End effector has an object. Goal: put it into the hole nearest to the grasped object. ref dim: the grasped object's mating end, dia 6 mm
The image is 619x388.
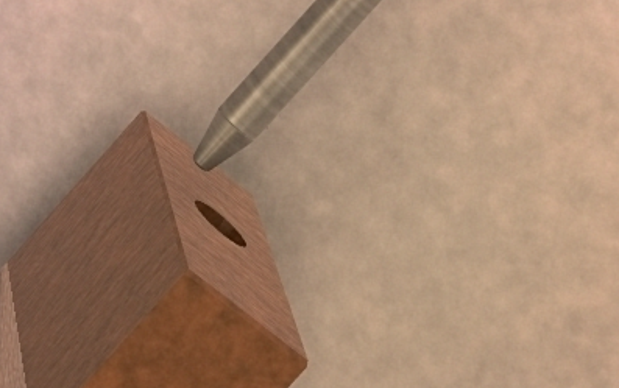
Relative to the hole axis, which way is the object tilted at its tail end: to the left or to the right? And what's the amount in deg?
0 degrees

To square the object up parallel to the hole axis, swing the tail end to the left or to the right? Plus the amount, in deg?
0 degrees

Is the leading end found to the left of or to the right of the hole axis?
left

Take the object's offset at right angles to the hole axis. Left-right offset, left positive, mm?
6.7 mm

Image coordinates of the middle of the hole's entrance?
(220, 223)

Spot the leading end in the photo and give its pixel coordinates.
(199, 165)

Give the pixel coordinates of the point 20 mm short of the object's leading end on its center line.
(307, 46)

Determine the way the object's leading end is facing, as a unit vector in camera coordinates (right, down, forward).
[-0.67, 0.73, 0.17]

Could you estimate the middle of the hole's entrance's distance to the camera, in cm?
46.3 cm

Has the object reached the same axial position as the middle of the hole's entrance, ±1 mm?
no

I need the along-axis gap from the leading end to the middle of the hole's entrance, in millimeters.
4.0 mm

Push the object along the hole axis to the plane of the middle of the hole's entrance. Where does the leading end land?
(178, 189)

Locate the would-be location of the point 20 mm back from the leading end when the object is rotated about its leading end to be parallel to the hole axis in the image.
(307, 45)

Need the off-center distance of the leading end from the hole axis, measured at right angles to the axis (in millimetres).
6.9 mm
